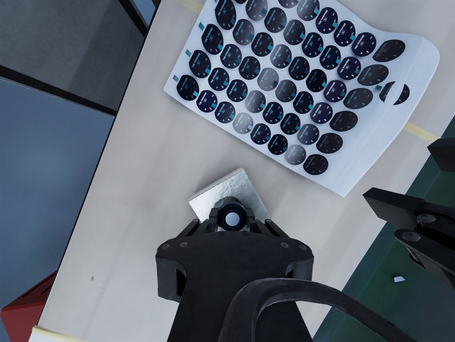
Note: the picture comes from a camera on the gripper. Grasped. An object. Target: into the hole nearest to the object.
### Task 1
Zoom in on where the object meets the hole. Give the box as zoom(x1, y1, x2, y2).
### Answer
zoom(190, 170, 290, 270)
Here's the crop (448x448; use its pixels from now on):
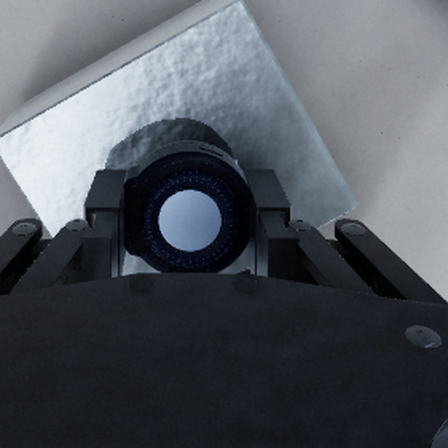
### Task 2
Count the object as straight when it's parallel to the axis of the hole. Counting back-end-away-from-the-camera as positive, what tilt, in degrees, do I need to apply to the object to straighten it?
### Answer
3 degrees
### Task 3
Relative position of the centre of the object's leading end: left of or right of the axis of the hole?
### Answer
right
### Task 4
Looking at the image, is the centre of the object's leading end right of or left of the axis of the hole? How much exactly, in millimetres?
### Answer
right, 2.8 mm
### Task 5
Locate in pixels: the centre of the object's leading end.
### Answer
[184, 200]
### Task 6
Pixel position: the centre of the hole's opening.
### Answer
[171, 181]
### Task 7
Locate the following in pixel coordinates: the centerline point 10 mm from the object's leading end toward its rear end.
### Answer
[185, 217]
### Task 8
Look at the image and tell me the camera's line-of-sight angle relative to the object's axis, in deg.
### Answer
21°
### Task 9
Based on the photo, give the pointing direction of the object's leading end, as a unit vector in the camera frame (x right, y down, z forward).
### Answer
[0.00, -0.06, 1.00]
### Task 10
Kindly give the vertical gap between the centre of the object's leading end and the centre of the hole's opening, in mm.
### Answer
3.8 mm
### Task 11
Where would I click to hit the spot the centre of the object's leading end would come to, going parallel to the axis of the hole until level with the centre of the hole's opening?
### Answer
[183, 193]
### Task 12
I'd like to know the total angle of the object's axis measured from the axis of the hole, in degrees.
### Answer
4°
